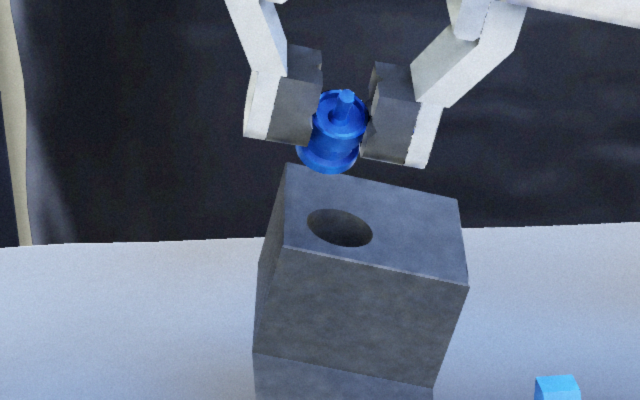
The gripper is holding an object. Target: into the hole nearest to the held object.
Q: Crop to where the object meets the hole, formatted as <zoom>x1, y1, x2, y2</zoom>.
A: <zoom>130, 0, 460, 330</zoom>
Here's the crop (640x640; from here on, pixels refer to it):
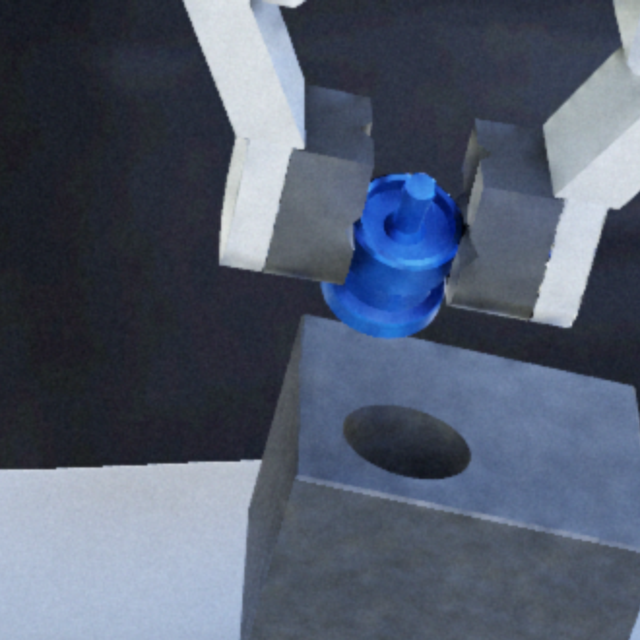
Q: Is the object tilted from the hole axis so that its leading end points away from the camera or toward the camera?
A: Away
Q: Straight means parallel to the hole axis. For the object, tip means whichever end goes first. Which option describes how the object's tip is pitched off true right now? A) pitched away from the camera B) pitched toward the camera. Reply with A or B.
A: A
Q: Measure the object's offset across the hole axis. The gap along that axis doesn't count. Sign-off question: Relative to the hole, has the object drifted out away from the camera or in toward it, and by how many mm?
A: Out away from the camera, 4.1 mm
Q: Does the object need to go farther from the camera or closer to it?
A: Closer to the camera, by 4.1 mm.
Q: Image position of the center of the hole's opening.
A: (406, 441)
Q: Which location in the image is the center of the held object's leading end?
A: (380, 289)
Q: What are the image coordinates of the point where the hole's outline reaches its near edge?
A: (397, 475)
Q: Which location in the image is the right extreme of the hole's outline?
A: (470, 460)
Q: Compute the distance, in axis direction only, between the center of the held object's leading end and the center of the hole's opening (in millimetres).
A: 16.9 mm
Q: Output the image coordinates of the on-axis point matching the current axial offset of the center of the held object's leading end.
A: (442, 324)
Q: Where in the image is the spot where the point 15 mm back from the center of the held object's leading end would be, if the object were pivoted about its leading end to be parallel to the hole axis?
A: (411, 180)
